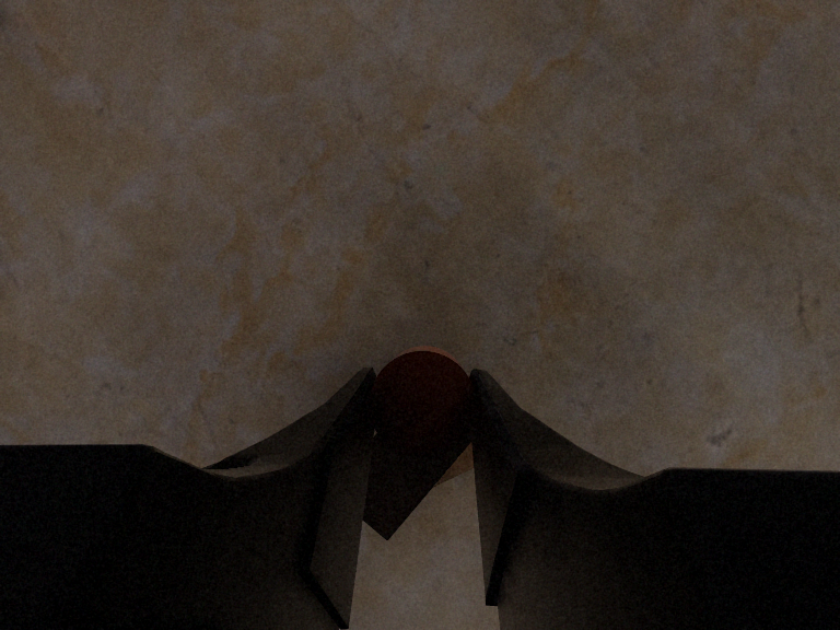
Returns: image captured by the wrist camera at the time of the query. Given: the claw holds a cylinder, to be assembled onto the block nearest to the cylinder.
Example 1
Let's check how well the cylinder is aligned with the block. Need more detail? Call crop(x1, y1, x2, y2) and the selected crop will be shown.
crop(160, 100, 680, 620)
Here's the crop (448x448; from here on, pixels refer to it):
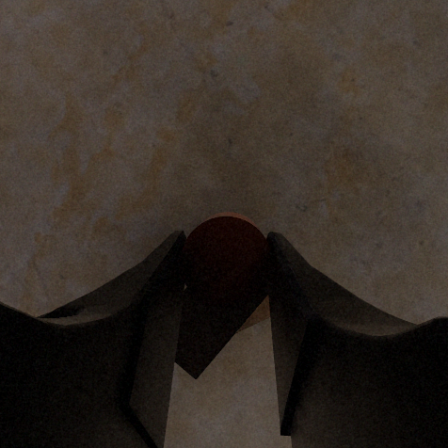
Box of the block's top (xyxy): [144, 235, 282, 381]
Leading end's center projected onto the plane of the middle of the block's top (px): (229, 241)
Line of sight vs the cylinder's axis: 8 degrees
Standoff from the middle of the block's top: 19 mm
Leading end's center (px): (227, 249)
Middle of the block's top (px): (212, 308)
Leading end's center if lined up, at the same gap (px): (208, 325)
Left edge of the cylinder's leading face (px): (190, 249)
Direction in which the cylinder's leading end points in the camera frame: [0.03, 0.01, 1.00]
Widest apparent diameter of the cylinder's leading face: 76 px
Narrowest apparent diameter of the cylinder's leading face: 75 px
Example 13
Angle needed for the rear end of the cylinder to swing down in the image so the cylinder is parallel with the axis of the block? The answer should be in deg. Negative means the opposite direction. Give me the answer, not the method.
+2
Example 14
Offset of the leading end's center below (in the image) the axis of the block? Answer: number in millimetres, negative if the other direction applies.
-30
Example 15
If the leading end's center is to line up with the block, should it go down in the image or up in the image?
Down
